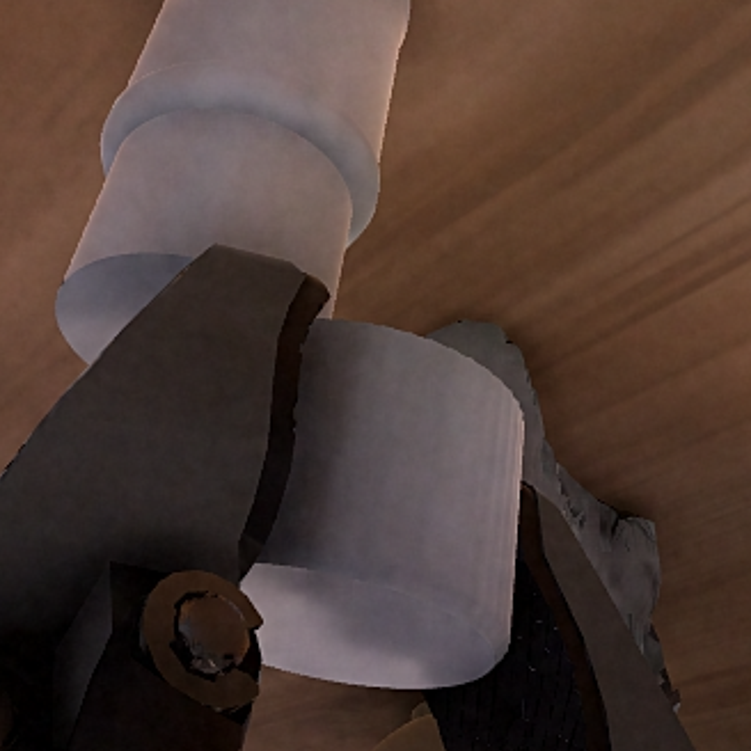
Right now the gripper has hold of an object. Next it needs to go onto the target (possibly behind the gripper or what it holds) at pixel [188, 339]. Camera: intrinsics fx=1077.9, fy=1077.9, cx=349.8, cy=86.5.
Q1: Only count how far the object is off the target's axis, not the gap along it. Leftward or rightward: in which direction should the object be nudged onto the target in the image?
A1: Leftward
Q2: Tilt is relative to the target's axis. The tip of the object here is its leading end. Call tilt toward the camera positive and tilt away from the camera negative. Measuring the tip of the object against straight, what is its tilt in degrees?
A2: +4°
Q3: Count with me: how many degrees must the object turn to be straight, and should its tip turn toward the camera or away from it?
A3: 4 degrees, away from the camera.
